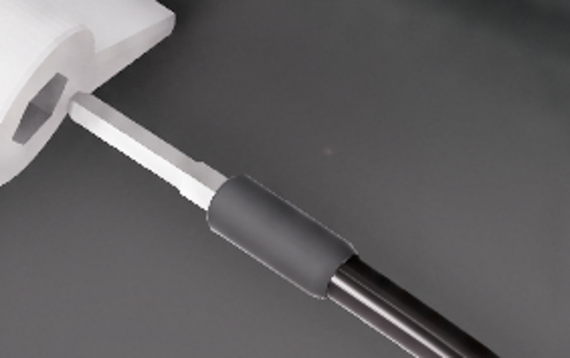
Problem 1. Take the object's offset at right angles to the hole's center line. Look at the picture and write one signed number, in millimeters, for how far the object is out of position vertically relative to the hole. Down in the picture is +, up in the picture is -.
-3 mm
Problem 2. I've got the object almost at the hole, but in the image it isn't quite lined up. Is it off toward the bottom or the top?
top
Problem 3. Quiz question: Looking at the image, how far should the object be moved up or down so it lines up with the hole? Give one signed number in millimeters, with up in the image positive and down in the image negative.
-3 mm
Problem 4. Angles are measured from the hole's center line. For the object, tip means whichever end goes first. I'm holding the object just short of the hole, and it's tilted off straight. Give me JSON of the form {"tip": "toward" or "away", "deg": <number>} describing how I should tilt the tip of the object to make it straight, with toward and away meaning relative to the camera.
{"tip": "toward", "deg": 14}
